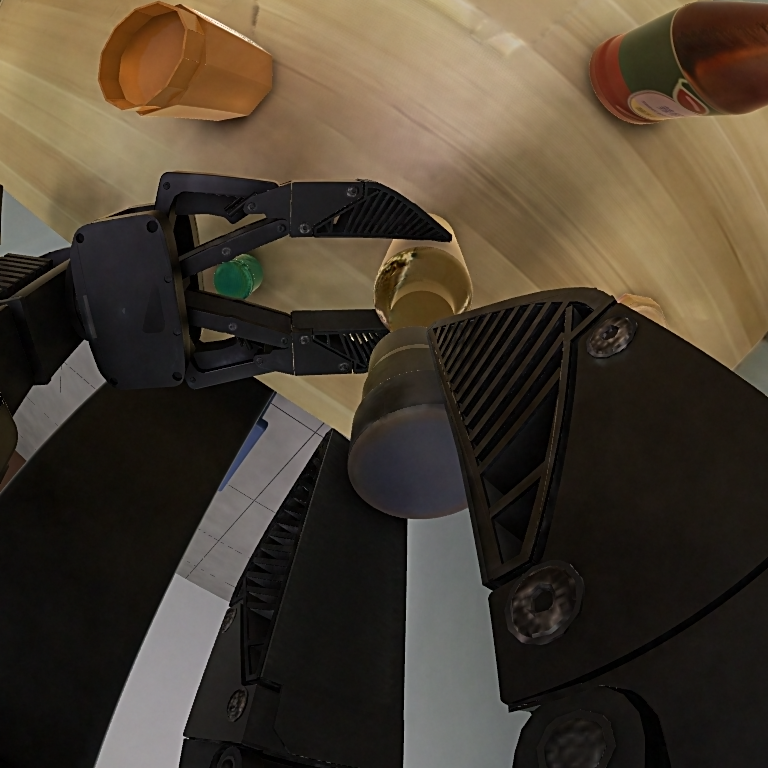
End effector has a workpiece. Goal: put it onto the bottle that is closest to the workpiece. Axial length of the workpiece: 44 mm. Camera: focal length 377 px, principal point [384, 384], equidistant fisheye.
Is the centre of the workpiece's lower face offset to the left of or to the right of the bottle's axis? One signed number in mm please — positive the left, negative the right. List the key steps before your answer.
Leading end at [413, 366], bottle at [421, 322]
Gap along the axis ≈ 31.5 mm
Pushed straight on, it lands at [417, 324]
Its miss has a component of 4.7 px to the left
Scale that way ≈ 2.68 px/mm
Offset = 4.7 / 2.68 = 1.8 mm
Answer: 1.8

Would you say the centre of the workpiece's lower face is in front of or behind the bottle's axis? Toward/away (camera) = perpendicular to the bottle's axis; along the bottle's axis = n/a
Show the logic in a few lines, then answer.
Leading end at [413, 366], bottle at [421, 322]
Gap along the axis ≈ 31.5 mm
Pushed straight on, it lands at [417, 324]
Its miss has a component of 2.1 px away from the viewer
Scale that way ≈ 2.45 px/mm
Offset = 2.1 / 2.45 = 0.9 mm
Answer: behind

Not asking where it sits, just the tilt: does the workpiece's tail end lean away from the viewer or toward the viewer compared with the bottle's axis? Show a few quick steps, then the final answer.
Leading end at [413, 366]
30 mm back along its center line: [422, 426]
If it were straight, that would be at [407, 430]
The difference has a component of 4.4 px toward the viewer
At about 3.29 px/mm, that's 4.4 / 3.29 = 1.3 mm
Its tail end leans asin(1.3 / 30) = 2° that way, so its leading end points away from the viewer
Answer: toward
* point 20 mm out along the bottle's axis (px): [420, 346]
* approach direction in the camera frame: [0.11, -0.54, 0.83]
